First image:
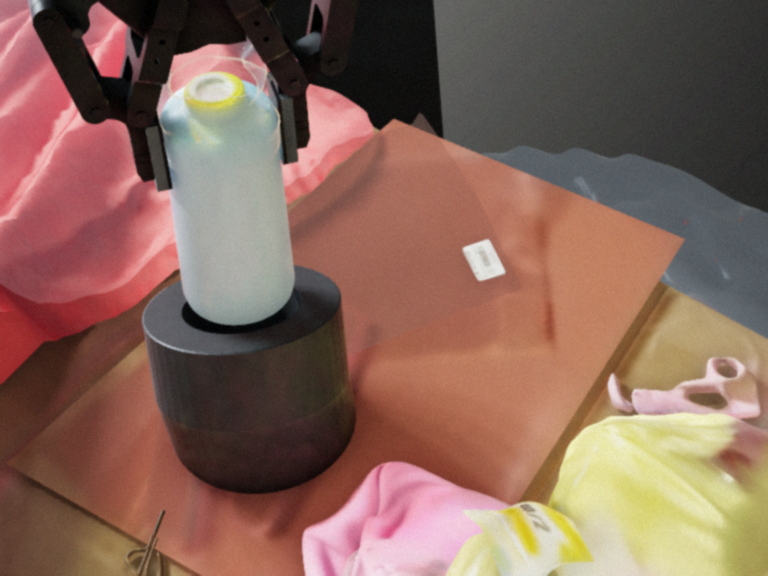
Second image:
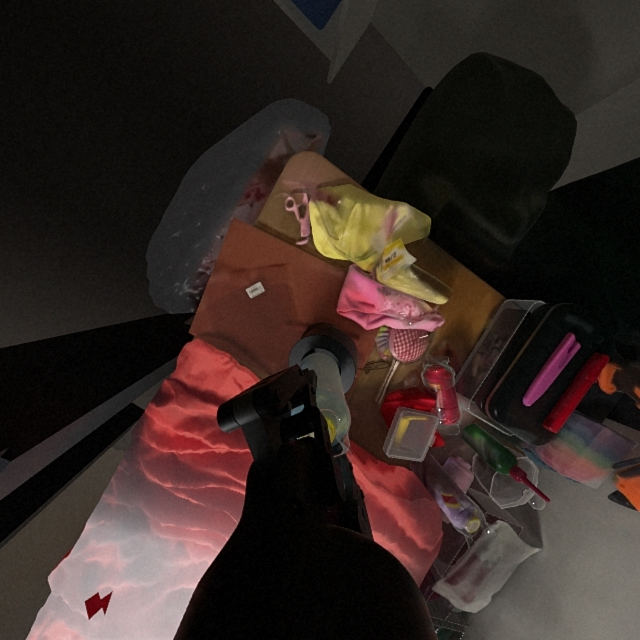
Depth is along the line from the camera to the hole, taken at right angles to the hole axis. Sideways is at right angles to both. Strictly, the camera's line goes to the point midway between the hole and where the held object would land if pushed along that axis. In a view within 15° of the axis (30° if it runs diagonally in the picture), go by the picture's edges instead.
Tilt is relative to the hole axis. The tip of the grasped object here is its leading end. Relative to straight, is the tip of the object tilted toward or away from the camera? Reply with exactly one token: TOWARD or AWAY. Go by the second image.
AWAY
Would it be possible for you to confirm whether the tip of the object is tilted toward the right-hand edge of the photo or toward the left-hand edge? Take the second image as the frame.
It is tilted toward the left-hand edge.
